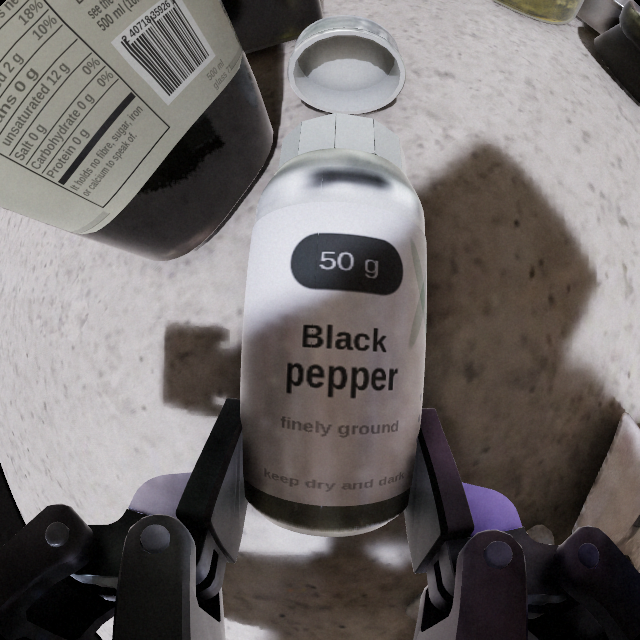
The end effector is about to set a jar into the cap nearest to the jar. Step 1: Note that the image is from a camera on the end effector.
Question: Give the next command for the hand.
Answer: Move the jar 1.9 mm right and 2.1 mm to the near side. Then push it straight in.
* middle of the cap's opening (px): [346, 76]
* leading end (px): [342, 156]
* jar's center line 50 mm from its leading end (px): [336, 322]
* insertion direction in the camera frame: [0.03, -0.99, 0.14]
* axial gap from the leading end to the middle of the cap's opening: 38.5 mm
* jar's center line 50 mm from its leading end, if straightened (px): [341, 323]
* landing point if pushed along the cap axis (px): [341, 80]
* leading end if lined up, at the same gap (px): [348, 151]
